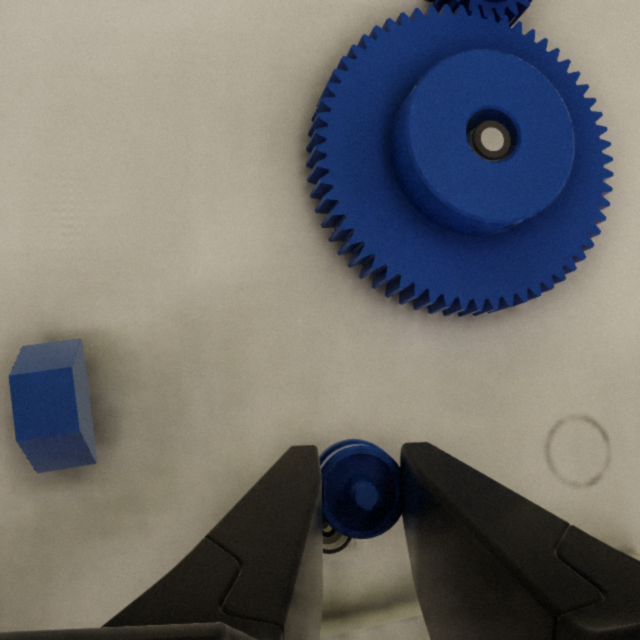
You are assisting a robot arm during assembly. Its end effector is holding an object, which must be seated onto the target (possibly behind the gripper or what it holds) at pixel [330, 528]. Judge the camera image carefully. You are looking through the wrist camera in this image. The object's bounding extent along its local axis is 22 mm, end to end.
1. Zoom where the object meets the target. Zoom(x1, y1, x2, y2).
zoom(240, 340, 500, 600)
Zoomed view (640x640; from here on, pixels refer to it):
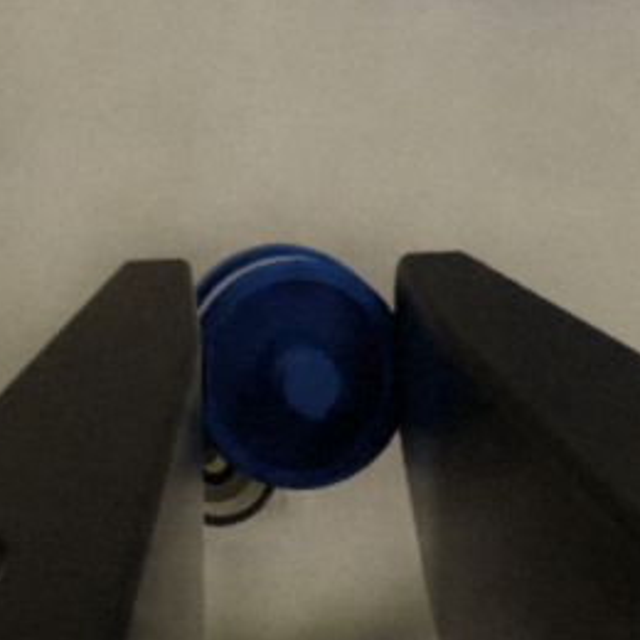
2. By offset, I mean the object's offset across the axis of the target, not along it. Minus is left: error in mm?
3.4 mm
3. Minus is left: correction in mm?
-3.4 mm
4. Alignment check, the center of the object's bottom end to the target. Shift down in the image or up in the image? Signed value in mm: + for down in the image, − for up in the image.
7.7
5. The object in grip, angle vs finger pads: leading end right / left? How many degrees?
0 degrees
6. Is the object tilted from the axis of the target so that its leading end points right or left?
Right
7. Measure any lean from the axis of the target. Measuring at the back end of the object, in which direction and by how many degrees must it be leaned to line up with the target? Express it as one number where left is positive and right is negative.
-9°
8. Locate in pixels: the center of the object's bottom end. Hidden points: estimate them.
(278, 352)
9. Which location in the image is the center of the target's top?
(222, 464)
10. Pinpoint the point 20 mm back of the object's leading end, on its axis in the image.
(307, 382)
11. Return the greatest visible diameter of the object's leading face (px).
221 px
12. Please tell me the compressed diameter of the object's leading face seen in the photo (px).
214 px
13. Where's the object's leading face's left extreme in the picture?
(170, 353)
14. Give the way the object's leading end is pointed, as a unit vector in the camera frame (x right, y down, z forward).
[-0.04, 0.14, 0.99]
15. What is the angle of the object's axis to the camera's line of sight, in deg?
7 degrees
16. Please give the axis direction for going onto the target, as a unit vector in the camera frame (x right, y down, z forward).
[-0.20, 0.12, 0.97]
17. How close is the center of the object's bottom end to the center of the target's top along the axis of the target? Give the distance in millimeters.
Unclear when looking along the axis: about 0 to 10 mm. A look from the side would settle it.
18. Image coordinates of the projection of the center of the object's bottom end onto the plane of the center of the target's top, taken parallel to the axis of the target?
(269, 349)
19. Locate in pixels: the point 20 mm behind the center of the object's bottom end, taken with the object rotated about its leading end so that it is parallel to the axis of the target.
(363, 385)
